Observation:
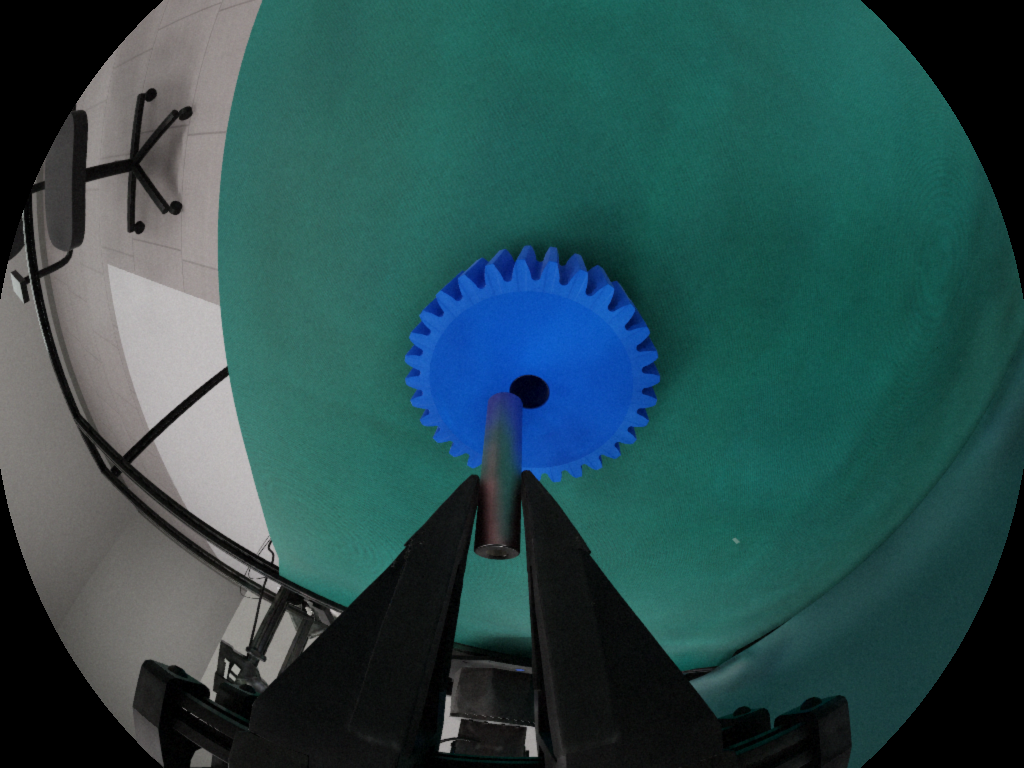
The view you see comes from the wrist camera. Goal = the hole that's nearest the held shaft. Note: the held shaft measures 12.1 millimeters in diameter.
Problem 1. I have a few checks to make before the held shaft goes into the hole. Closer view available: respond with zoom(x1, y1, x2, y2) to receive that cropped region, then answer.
zoom(390, 330, 600, 540)
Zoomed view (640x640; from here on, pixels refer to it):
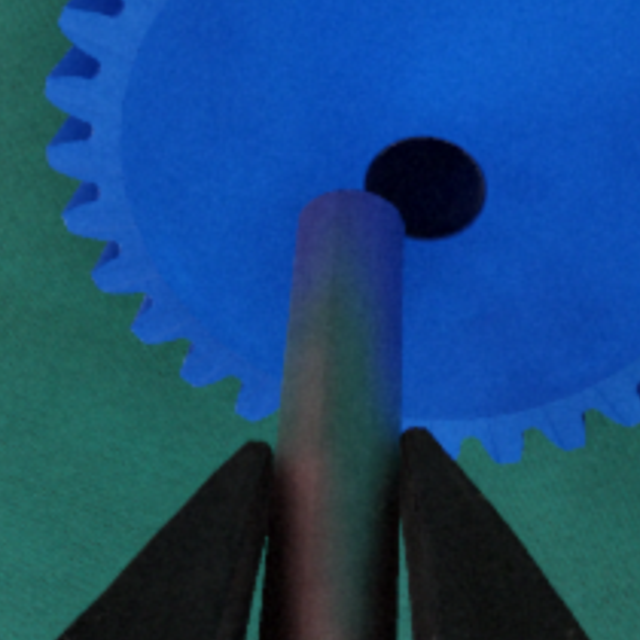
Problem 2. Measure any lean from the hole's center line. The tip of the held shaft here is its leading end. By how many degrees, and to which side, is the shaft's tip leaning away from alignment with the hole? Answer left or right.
7 degrees, left
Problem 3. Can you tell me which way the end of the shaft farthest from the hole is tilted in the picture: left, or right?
Right
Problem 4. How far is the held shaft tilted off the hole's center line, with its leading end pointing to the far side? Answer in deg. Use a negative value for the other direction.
-13
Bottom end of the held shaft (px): x=351, y=224
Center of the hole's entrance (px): x=425, y=190
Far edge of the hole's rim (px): x=415, y=236
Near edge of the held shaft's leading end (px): x=358, y=187
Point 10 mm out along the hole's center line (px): x=418, y=236
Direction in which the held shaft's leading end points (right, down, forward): [0.03, -0.70, 0.72]
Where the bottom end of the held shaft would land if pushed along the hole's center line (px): x=361, y=180
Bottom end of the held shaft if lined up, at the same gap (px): x=418, y=235
